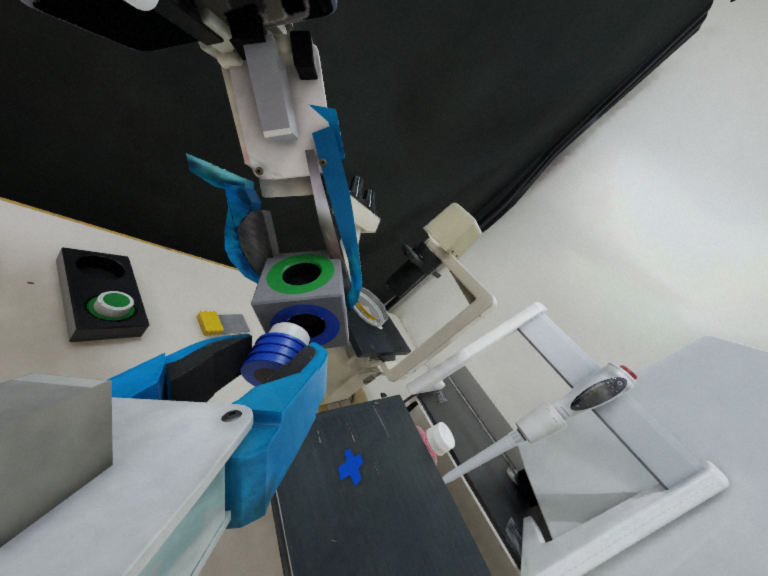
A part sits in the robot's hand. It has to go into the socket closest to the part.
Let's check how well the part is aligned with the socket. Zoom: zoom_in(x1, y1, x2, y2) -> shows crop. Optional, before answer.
zoom_in(210, 260, 360, 410)
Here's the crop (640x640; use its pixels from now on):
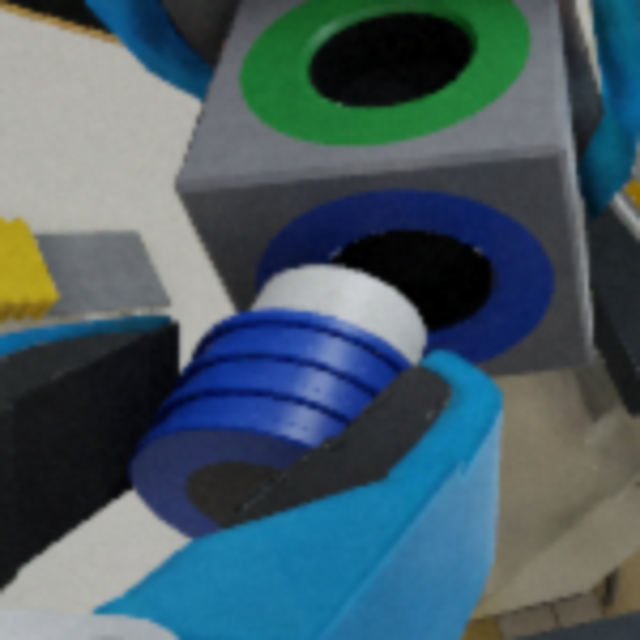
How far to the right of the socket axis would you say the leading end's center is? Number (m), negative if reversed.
-0.0117
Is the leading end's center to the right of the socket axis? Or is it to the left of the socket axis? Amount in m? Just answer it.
0.0117 m left
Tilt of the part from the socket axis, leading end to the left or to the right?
Right
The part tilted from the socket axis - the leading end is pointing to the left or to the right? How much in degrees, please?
12.7° right
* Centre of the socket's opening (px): (410, 290)
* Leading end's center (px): (344, 319)
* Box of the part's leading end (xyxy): [260, 262, 426, 370]
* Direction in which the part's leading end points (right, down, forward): [0.05, -0.62, 0.78]
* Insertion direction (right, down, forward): [-0.17, -0.65, 0.74]
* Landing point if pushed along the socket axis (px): (349, 285)
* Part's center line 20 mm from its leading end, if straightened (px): (331, 407)
